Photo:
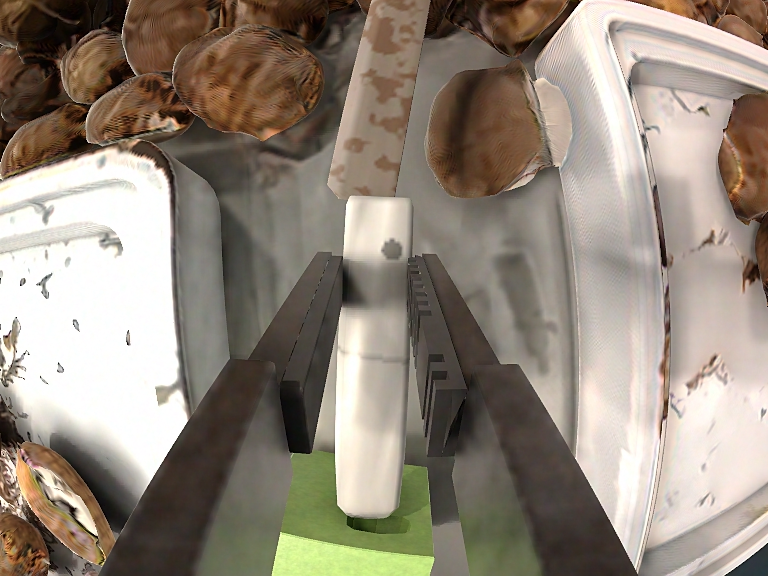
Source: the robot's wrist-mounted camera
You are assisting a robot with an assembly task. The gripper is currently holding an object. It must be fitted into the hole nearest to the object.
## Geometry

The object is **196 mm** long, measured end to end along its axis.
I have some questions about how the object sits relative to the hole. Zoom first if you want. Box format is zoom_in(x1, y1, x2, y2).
zoom_in(220, 260, 520, 560)
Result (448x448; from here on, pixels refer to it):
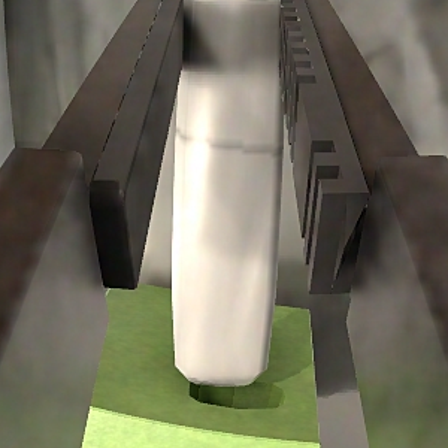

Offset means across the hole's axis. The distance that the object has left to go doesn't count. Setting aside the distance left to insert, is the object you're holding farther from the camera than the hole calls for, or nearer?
Farther

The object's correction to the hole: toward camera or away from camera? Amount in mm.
Toward camera, 2 mm.

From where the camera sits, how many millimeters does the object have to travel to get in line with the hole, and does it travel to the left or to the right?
4 mm, to the right

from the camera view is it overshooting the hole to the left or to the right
to the left

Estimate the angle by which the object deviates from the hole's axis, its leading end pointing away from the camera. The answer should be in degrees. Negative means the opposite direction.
7

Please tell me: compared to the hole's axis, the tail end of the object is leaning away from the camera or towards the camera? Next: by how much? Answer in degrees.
Towards, 7°

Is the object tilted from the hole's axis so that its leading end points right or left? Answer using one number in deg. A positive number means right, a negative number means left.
4

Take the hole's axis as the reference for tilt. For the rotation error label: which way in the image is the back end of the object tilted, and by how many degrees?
Left, 4°

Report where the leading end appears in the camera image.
[220, 380]

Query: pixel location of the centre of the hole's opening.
[237, 393]

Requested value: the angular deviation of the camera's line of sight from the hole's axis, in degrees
51°

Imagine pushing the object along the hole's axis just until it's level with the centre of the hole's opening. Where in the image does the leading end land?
[219, 385]

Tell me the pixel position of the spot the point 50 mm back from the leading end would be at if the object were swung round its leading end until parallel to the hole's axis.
[252, 168]

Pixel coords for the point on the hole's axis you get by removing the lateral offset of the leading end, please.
[238, 388]
